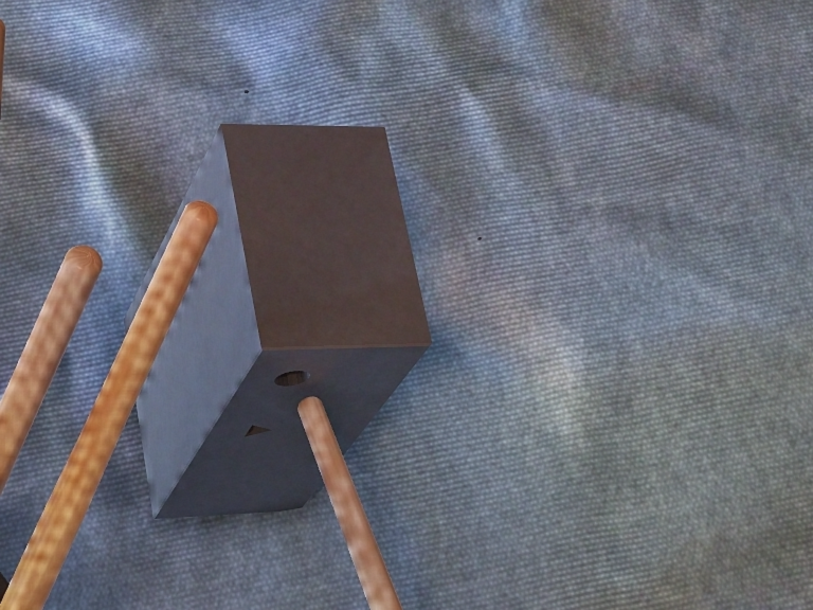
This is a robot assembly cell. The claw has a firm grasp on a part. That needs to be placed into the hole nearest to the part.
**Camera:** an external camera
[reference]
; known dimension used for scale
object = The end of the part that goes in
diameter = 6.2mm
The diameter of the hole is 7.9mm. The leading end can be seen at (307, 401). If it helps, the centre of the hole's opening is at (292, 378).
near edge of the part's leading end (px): (306, 394)
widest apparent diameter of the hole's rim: 36 px
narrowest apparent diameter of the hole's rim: 14 px
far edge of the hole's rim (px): (293, 385)
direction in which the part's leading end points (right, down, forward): [-0.33, -0.78, 0.53]
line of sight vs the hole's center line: 67 degrees
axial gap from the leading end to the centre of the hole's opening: 3 mm
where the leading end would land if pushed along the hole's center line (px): (306, 391)

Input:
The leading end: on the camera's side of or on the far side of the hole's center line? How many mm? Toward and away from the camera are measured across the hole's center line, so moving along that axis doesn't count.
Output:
far side, 9 mm

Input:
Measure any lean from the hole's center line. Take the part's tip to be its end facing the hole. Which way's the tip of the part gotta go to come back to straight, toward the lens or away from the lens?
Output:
Toward

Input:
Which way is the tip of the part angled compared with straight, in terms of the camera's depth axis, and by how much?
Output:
Away from the camera, 9°
